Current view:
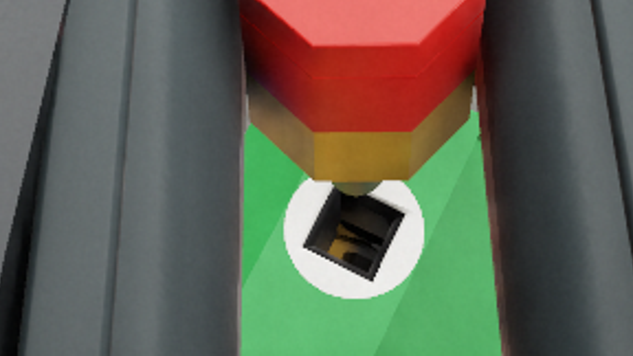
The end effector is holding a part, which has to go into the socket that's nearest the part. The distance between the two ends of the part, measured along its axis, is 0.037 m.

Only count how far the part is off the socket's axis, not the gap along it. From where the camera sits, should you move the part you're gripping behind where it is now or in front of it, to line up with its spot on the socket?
Behind
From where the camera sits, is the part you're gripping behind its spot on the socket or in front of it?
In front
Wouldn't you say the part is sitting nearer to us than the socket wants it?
Yes
